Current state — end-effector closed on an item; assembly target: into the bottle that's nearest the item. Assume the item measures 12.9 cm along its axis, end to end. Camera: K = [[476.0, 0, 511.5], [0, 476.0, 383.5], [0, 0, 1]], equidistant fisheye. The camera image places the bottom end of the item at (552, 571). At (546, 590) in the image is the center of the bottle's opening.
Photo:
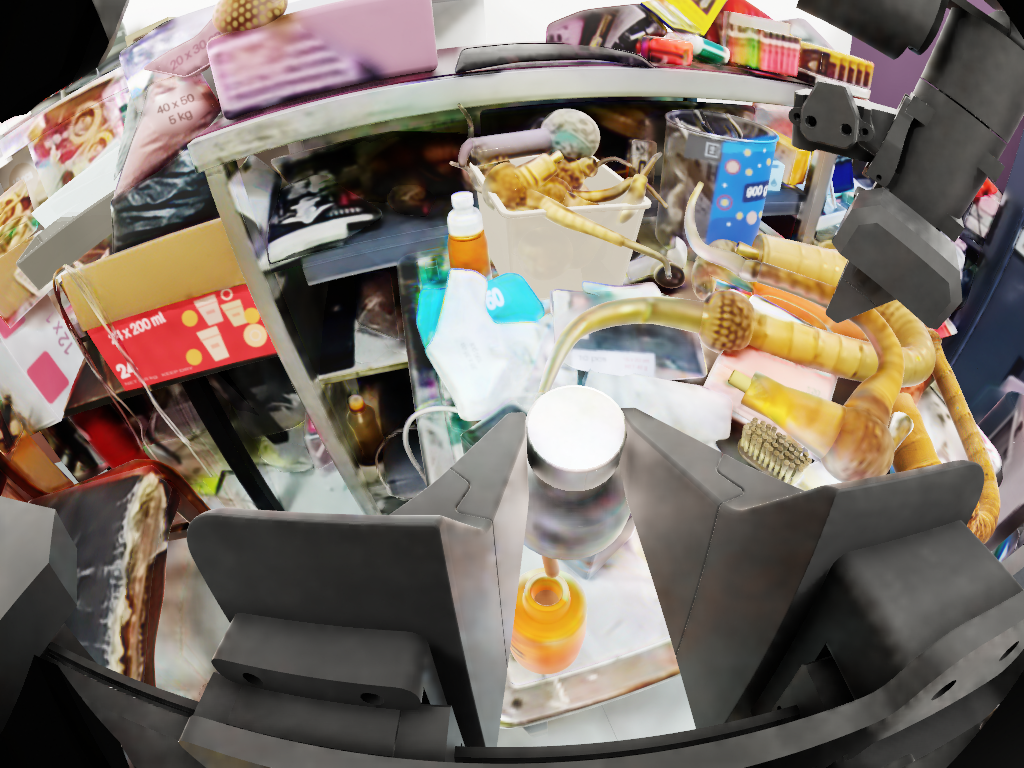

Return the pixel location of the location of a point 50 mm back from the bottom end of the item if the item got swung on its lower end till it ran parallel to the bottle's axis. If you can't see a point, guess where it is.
(554, 520)
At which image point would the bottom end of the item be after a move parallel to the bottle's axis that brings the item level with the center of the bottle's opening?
(552, 576)
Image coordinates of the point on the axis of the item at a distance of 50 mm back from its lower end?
(556, 537)
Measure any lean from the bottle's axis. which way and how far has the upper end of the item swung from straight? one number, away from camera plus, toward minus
-8°
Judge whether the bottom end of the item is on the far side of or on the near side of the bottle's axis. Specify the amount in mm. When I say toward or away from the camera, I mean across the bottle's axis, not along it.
far side, 8 mm
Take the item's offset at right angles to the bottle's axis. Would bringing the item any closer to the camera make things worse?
No
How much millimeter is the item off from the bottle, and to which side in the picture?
2 mm to the right
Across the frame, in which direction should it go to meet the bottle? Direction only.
left
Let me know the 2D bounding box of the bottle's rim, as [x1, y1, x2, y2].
[531, 576, 562, 605]
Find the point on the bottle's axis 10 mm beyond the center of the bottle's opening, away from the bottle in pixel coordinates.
(547, 583)
